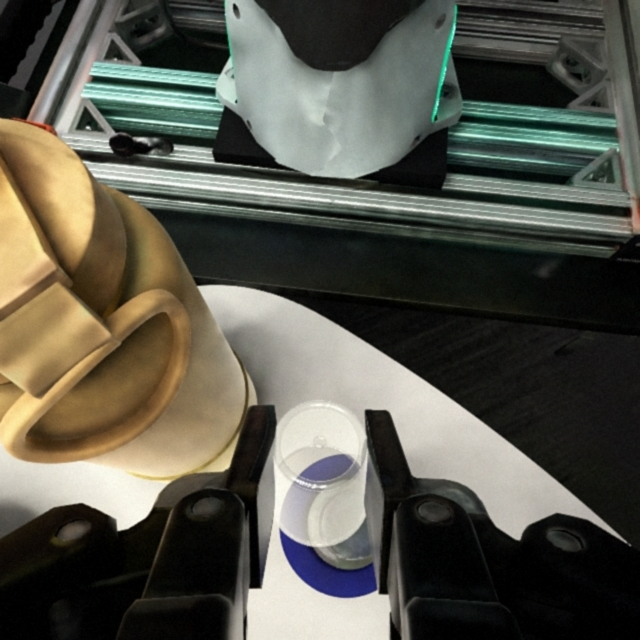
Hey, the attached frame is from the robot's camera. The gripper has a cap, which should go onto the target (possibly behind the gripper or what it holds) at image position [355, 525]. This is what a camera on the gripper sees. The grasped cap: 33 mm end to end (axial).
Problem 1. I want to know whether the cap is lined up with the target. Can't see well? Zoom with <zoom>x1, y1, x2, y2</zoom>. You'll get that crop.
<zoom>220, 390, 420, 590</zoom>
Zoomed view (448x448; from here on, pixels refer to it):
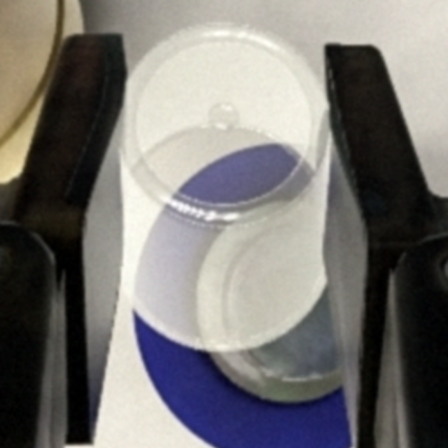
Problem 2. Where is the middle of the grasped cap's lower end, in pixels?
(222, 230)
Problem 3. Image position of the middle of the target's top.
(302, 302)
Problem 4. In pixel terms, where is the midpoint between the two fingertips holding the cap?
(223, 115)
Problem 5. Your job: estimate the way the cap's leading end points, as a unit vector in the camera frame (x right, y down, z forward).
[-0.01, 0.62, 0.79]
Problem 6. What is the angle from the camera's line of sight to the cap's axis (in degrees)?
18°
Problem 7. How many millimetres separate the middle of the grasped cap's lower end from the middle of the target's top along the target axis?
Unclear from nearly end-on: roughly 0 to 15 mm. A look from the side would settle it.
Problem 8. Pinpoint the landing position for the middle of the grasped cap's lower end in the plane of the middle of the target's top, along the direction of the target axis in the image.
(222, 232)
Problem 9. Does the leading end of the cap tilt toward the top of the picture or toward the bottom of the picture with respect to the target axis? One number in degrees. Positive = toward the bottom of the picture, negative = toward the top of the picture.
16
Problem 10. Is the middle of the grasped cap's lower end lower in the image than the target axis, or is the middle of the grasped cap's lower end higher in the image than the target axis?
higher
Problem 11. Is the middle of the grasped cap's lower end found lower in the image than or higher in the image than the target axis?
higher
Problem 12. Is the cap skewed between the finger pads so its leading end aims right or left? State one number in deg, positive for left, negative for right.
0
